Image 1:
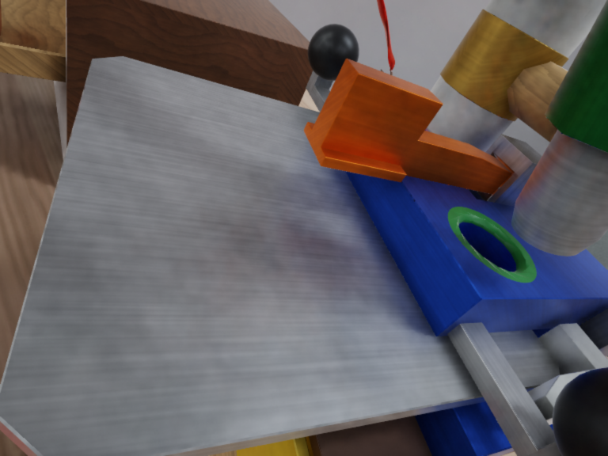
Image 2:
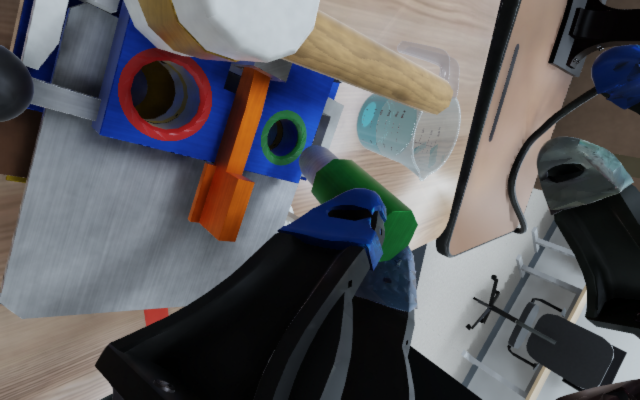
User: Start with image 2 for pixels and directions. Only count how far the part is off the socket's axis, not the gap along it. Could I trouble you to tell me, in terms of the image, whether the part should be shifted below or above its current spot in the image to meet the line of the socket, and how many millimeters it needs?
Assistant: Above, 4.6 mm

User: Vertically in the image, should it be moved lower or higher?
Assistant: Higher

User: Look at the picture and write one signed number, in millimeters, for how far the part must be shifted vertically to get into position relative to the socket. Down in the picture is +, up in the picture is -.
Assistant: -4.6 mm

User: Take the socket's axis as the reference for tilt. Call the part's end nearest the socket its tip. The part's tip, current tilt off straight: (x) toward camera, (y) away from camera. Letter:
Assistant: y

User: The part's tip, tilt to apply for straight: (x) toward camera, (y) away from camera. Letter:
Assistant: x

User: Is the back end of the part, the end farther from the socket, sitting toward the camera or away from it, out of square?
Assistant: Toward the camera

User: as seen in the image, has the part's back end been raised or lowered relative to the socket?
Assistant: it's been lowered.

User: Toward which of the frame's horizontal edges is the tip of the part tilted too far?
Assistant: Toward the top edge

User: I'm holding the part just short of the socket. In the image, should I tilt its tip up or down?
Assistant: Down

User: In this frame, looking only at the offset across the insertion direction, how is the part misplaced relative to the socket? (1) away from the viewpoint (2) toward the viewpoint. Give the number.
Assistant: 1
